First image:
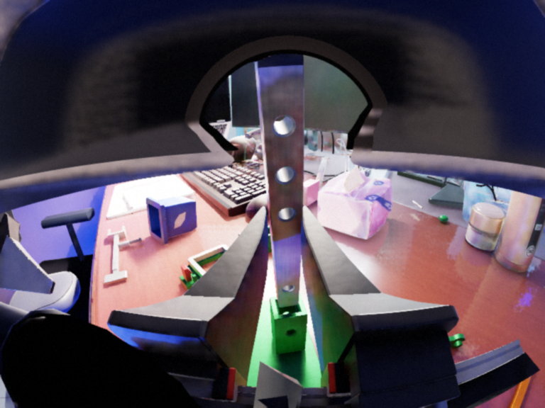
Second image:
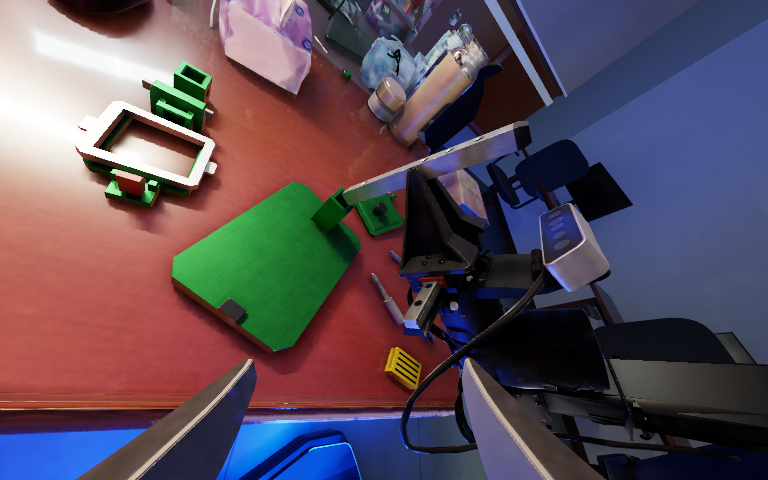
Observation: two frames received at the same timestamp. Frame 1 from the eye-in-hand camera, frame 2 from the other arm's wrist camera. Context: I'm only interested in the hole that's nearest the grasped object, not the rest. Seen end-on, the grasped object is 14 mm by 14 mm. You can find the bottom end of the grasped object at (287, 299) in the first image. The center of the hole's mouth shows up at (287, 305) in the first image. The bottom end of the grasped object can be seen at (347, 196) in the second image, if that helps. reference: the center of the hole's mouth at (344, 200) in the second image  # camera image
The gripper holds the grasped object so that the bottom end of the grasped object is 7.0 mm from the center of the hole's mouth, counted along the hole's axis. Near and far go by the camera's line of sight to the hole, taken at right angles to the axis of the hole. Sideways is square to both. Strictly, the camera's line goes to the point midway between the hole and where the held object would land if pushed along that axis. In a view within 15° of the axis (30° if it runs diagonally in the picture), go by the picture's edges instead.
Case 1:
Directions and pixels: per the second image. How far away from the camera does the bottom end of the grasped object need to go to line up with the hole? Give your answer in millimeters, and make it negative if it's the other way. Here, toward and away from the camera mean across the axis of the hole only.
0.6
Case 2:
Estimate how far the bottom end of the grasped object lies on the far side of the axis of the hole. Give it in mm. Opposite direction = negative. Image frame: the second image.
-0.6
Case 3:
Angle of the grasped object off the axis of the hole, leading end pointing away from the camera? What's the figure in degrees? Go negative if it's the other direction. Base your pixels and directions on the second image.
4
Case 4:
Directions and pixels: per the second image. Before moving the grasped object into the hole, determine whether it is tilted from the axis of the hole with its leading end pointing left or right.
left
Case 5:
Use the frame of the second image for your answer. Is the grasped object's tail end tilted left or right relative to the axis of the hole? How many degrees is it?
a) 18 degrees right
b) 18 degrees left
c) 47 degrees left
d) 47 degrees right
a
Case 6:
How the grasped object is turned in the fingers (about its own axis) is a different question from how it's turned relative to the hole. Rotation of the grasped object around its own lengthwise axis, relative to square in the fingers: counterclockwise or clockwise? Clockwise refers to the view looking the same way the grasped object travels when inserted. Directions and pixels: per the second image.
counterclockwise
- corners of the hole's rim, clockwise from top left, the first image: (275, 299), (296, 297), (300, 311), (279, 314)
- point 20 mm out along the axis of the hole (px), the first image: (287, 285)
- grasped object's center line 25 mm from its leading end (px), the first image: (286, 281)
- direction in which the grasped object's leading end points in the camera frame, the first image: [0.06, 0.76, 0.65]
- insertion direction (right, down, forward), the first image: [0.04, 0.93, 0.37]
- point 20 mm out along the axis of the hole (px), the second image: (355, 189)
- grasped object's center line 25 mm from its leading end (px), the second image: (366, 190)
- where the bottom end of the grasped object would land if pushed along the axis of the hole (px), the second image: (344, 200)
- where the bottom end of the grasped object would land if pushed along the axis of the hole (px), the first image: (287, 305)
